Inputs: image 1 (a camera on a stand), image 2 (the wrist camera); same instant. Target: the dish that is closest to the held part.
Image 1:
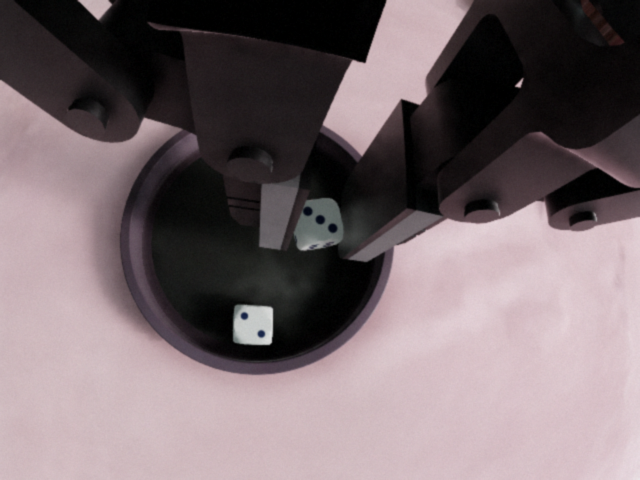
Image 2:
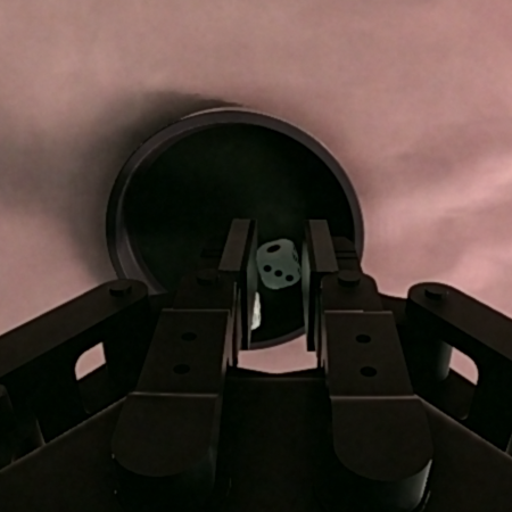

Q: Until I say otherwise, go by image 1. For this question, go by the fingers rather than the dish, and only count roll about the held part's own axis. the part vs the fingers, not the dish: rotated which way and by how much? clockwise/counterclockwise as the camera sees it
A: counterclockwise, 18°
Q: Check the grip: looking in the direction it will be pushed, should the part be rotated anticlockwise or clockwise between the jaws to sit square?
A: It should be rotated clockwise between the jaws.
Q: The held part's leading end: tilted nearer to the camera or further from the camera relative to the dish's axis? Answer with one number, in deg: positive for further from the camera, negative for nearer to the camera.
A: 5
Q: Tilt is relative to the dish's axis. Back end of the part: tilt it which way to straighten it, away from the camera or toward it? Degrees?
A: Away from the camera, 5°
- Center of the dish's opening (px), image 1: (257, 223)
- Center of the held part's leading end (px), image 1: (312, 229)
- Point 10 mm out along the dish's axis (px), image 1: (257, 211)
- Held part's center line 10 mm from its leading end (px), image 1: (319, 220)
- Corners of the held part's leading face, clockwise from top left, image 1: (289, 213), (328, 207), (335, 245), (296, 252)
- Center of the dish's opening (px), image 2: (232, 242)
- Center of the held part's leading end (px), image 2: (279, 254)
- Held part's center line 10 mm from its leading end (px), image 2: (278, 272)
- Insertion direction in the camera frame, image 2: [0.05, -0.37, 0.93]
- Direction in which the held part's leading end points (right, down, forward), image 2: [0.05, -0.44, 0.90]
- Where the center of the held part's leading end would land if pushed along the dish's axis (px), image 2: (279, 246)
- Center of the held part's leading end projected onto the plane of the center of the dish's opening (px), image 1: (309, 235)
